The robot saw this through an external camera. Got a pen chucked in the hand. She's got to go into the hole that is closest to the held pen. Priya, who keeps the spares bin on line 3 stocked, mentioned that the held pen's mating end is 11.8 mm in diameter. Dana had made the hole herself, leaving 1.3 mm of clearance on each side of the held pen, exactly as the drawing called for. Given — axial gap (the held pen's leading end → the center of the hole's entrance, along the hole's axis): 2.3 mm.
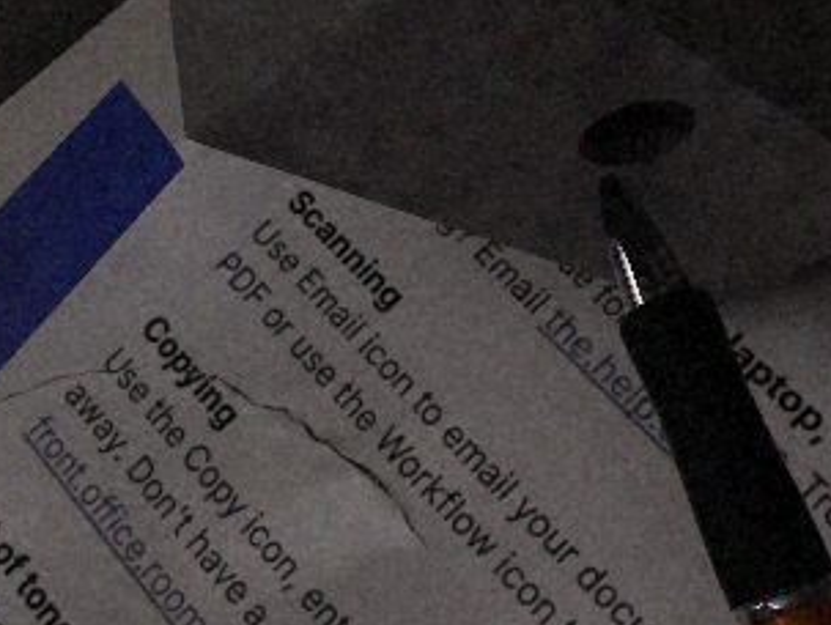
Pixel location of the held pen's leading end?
(607, 178)

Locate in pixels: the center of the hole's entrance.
(637, 134)

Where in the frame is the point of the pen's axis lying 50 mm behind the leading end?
(772, 565)

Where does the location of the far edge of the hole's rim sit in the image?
(643, 161)

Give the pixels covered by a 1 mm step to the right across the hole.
8.6

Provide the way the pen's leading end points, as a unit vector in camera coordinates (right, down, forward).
[-0.33, -0.89, 0.31]

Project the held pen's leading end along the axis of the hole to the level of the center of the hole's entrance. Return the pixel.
(603, 162)

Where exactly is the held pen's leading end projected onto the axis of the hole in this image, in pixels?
(641, 151)

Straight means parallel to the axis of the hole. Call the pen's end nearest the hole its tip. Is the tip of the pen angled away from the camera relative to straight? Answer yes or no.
no

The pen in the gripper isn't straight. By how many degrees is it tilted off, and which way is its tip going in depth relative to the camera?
2.8°, tip toward the camera

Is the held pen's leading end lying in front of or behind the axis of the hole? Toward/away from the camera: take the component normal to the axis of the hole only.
behind

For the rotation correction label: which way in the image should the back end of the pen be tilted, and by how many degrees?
Left, 8.2°

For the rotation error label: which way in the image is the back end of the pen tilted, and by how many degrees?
Right, 8.2°
